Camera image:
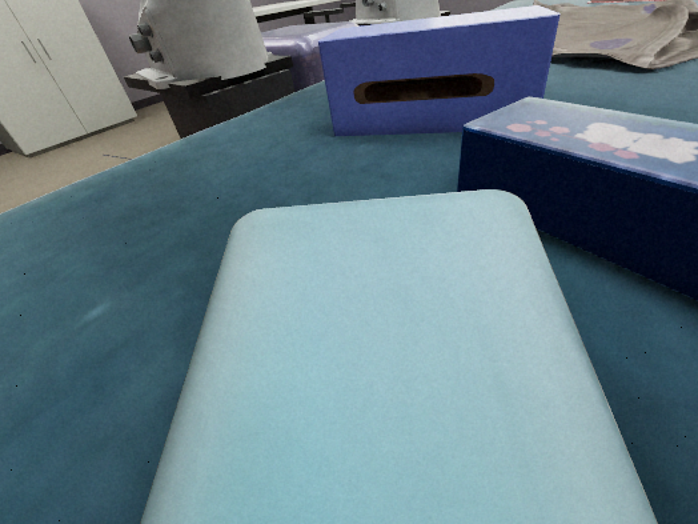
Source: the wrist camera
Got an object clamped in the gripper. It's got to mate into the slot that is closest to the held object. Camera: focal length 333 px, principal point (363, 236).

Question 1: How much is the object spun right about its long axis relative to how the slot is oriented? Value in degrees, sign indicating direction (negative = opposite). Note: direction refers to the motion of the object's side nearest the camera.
1
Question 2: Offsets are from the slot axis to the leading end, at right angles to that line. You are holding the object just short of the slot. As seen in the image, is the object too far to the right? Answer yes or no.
No
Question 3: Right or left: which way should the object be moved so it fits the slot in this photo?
right
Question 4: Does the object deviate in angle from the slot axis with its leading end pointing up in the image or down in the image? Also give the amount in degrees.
up, 13 degrees
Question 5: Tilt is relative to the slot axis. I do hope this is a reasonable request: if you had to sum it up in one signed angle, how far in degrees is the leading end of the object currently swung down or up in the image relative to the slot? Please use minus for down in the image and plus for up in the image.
+13°
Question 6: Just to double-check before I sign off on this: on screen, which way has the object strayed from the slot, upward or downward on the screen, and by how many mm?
Upward, 14.1 mm
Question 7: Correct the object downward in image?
Yes
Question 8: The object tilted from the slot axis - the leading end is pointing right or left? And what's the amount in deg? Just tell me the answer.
left, 11 degrees
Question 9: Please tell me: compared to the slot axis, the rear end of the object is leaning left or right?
right
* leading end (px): (372, 203)
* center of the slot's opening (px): (420, 89)
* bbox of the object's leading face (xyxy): [249, 185, 505, 221]
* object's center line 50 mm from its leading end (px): (381, 422)
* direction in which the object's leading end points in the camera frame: [-0.02, -0.79, 0.62]
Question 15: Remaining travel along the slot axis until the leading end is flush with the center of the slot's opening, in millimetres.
Can't tell exactly when looking along the axis: about 155 to 180 mm. A look from the side would settle it.
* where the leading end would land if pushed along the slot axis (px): (415, 65)
